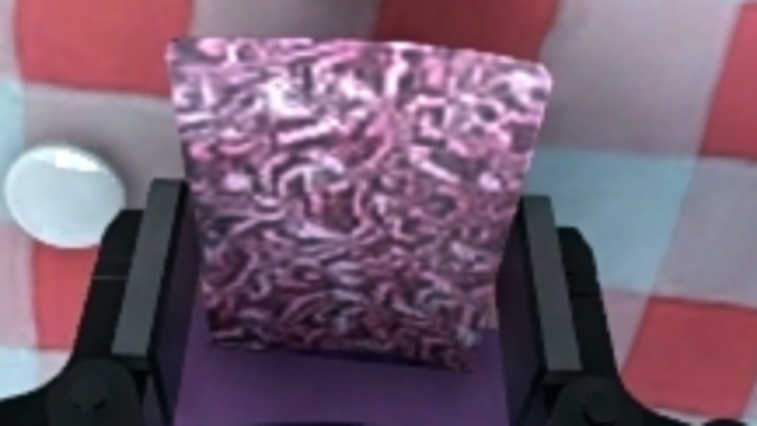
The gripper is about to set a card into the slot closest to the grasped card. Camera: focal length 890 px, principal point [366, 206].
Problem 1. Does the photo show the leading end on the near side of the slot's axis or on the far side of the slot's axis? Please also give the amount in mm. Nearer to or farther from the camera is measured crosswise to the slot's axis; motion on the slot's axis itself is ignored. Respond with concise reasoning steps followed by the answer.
Leading end at [341, 354], slot at [340, 347]
Gap along the axis ≈ 1.4 mm
Pushed straight in, it lands at [341, 357]
Its miss has a component of 10.4 px to the near side
Scale that way ≈ 3.95 px/mm
Offset = 10.4 / 3.95 = 2.6 mm
So: 2.6 mm to the near side
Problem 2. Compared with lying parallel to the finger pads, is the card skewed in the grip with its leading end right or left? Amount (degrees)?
0°
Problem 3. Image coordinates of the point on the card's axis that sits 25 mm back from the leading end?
[345, 289]
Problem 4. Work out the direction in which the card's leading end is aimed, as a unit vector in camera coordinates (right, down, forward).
[-0.05, 0.64, 0.77]
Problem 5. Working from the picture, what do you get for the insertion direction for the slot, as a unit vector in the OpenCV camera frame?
[-0.06, 0.64, 0.76]
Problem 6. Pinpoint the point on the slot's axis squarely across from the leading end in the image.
[340, 343]
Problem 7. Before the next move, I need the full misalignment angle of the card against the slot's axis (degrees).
1
